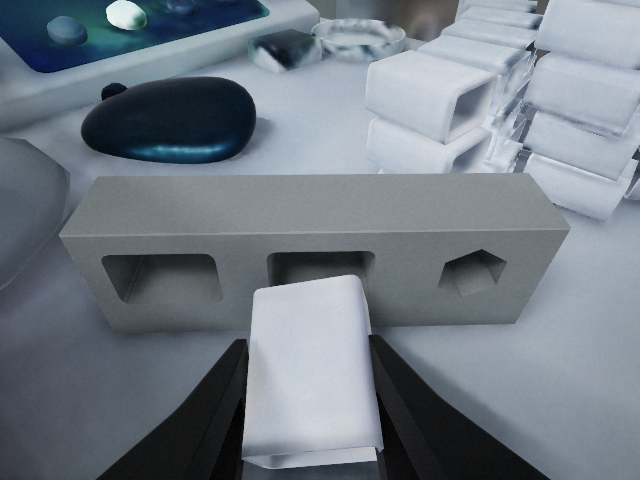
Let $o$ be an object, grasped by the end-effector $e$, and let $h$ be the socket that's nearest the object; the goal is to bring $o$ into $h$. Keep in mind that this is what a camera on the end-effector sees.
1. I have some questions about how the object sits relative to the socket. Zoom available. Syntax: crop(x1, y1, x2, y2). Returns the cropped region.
crop(210, 160, 530, 480)
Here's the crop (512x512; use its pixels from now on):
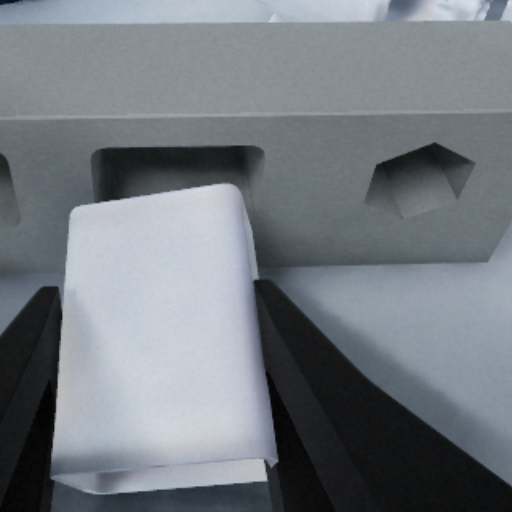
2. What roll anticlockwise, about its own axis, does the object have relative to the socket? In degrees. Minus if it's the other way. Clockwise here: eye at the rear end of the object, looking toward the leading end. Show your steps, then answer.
Across its leading end, its midline runs from (85, 231) to (246, 207)
Matched to the socket, that would run from (80, 221) to (246, 217)
So it's rolled about 14° anticlockwise
=> +14
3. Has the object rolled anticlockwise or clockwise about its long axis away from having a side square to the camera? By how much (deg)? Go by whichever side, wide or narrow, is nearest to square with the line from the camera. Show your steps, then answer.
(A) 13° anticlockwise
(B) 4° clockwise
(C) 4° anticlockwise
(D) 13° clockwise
Across its leading end, its midline runs from (85, 231) to (246, 207)
Square to the camera, that would run from (81, 223) to (246, 216)
So it's rolled about 13° anticlockwise
=> A
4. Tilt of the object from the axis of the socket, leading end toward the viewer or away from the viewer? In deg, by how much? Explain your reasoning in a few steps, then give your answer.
Leading end at (164, 219)
30 mm back along its center line: (169, 374)
If it were straight, that would be at (168, 361)
The difference has a component of 15.7 px away from the viewer
At about 2.85 px/mm, that's 15.7 / 2.85 = 5.5 mm
Its rear end leans asin(5.5 / 30) = 11° that way, so its leading end points toward the viewer
=> toward, 11°
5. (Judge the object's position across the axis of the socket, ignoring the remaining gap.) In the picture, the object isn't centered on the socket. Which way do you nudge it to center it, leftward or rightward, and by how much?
Rightward, 3.1 mm
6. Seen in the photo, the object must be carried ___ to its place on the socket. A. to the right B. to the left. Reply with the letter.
A
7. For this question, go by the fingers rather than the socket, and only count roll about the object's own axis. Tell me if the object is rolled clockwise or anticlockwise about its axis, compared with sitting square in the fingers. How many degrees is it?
anticlockwise, 14°
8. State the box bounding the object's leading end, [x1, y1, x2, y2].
[65, 178, 253, 254]
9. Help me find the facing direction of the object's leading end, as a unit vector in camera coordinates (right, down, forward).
[-0.04, -0.80, 0.60]
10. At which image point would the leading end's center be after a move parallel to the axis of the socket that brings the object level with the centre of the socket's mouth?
(163, 189)
